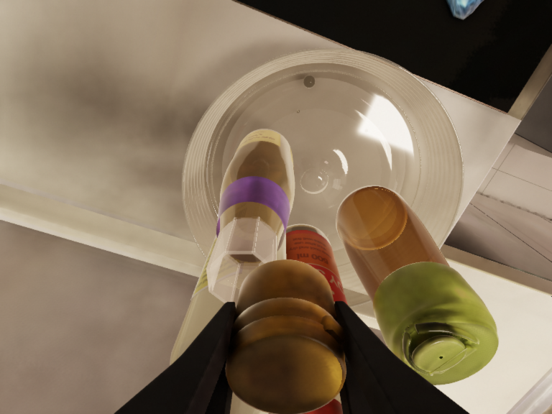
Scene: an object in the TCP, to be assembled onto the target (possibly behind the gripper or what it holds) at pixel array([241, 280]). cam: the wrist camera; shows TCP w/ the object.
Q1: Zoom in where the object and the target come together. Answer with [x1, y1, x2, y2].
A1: [180, 184, 410, 414]
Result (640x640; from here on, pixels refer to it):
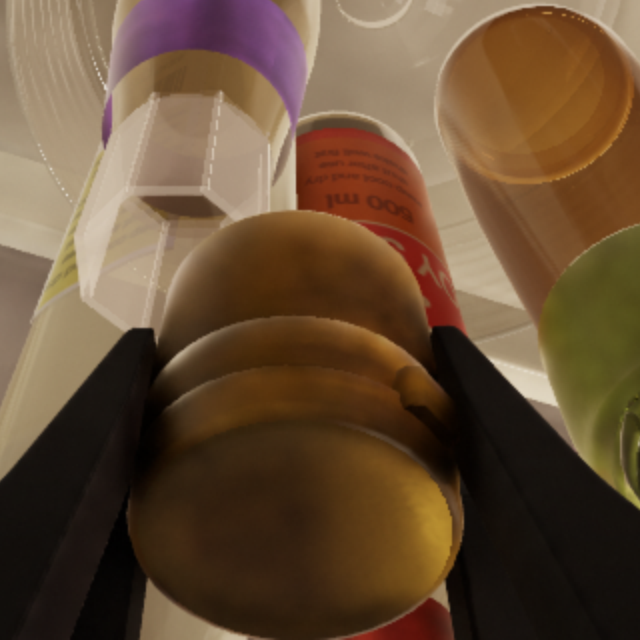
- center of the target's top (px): (171, 268)
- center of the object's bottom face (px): (294, 315)
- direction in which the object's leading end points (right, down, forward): [0.03, -0.41, 0.91]
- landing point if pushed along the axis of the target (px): (293, 278)

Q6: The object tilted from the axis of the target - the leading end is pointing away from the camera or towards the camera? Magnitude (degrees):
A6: 0 degrees
